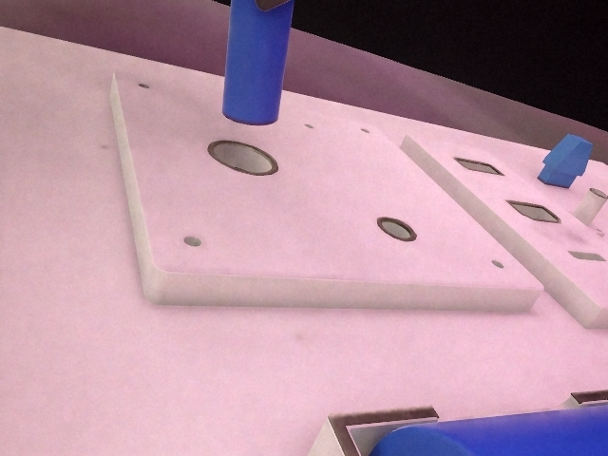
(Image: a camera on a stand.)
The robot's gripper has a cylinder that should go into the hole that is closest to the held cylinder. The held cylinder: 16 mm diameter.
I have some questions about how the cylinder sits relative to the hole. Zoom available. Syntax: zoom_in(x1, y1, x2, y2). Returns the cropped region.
zoom_in(130, 0, 390, 260)
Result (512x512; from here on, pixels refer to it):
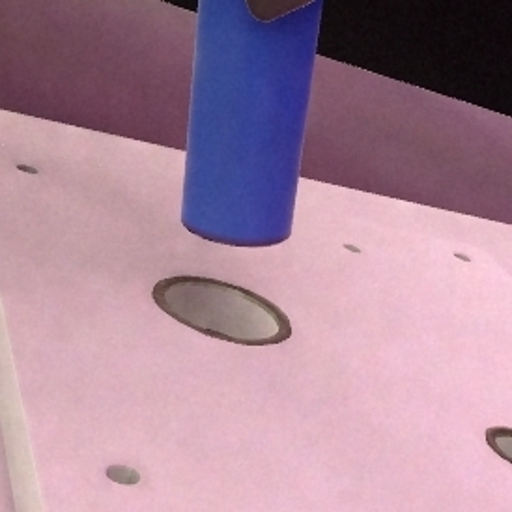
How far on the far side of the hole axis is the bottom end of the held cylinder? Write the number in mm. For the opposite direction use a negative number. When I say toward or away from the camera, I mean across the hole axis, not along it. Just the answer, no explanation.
-0.1
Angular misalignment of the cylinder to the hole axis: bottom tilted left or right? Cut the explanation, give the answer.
Right
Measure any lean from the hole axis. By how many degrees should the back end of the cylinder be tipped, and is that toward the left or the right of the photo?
10.0°, toward the right.
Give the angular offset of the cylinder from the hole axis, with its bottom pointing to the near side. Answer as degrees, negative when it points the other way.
-0.2
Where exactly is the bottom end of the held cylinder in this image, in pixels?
(235, 228)
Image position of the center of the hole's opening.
(223, 309)
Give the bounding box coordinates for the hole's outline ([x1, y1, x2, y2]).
[165, 281, 278, 339]
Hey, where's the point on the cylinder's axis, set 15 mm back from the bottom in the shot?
(247, 123)
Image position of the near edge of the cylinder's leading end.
(230, 247)
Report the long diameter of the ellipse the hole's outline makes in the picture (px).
119
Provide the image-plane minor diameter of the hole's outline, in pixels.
46
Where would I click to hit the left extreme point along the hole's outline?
(165, 290)
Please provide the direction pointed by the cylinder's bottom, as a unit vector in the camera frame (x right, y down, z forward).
[-0.15, 0.86, 0.49]
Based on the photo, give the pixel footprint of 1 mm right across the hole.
6.7
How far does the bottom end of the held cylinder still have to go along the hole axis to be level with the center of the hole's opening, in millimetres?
12.6 mm
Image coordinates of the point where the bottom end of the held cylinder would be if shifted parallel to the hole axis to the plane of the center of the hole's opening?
(212, 306)
